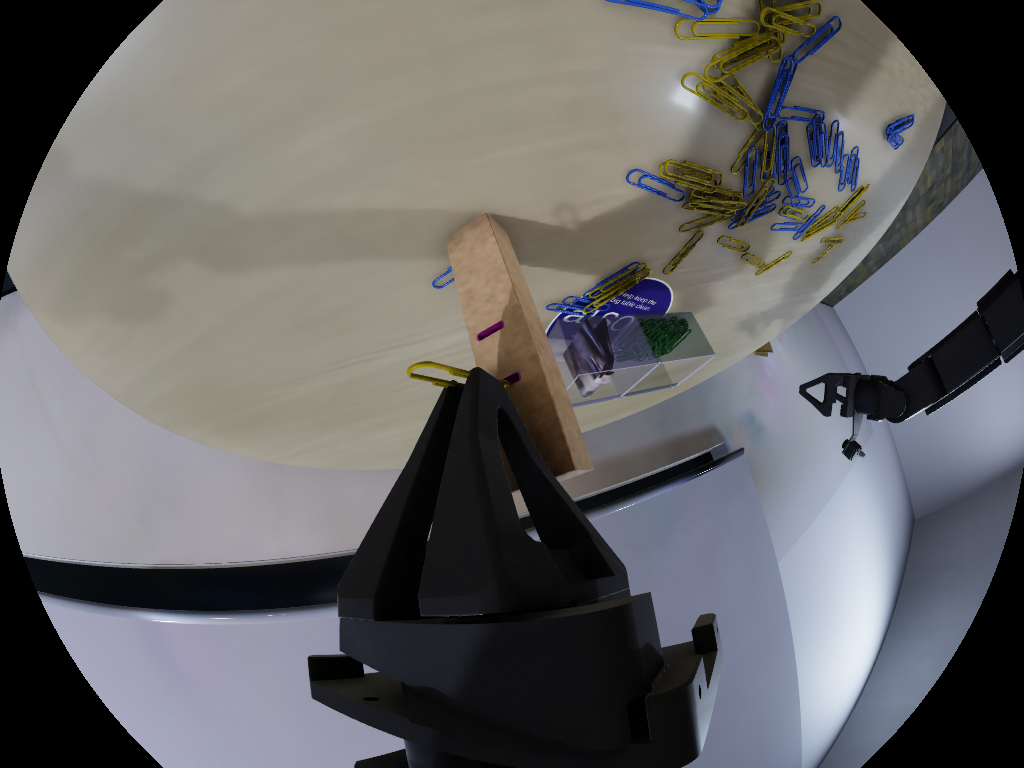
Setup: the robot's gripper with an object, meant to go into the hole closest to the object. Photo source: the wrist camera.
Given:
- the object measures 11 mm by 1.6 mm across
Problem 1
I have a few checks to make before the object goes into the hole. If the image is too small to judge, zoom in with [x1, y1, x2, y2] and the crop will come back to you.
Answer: [420, 330, 540, 450]
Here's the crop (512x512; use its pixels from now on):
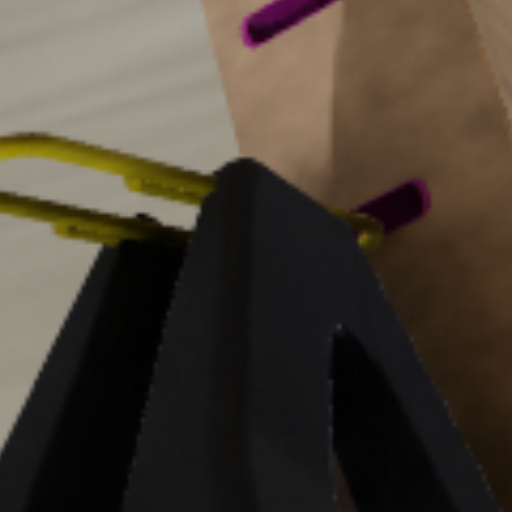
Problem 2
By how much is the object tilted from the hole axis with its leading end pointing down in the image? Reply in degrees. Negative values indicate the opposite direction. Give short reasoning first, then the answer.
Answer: Leading end at [356, 253]
30 mm back along its center line: [148, 209]
If it were straight, that would be at [149, 174]
The difference has a component of 32.5 px down in the image
At about 13.36 px/mm, that's 32.5 / 13.36 = 2.4 mm
Its tail end leans asin(2.4 / 30) = 5° that way, so its leading end points up in the image
So: -5
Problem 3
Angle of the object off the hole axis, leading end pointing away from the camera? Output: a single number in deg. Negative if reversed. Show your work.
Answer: If it were straight, the object would be seen about 34° from end-on
It's seen about 32° from end-on
Its tail end leans 34 - 32 = 2° towards the camera, so its leading end points away from the camera
So: 2
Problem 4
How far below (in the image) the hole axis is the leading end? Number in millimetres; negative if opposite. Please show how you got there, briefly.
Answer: Leading end at [356, 253], hole at [363, 225]
Gap along the axis ≈ 0.1 mm
Pushed straight in, it lands at [356, 253]
Its miss has a component of 28.9 px down in the image
Scale that way ≈ 10.99 px/mm
Offset = 28.9 / 10.99 = 2.6 mm
So: 2.6
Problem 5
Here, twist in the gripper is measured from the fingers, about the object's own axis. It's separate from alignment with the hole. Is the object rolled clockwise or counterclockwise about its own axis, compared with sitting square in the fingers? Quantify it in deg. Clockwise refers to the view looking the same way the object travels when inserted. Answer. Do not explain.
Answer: 0°
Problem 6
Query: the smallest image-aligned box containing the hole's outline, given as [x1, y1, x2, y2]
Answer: [306, 184, 423, 264]
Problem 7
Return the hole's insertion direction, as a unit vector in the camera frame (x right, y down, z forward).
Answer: [0.50, 0.21, 0.84]
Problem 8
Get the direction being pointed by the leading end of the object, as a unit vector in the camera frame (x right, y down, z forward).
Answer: [0.50, 0.12, 0.86]
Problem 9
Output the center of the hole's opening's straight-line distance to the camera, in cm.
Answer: 13.9 cm
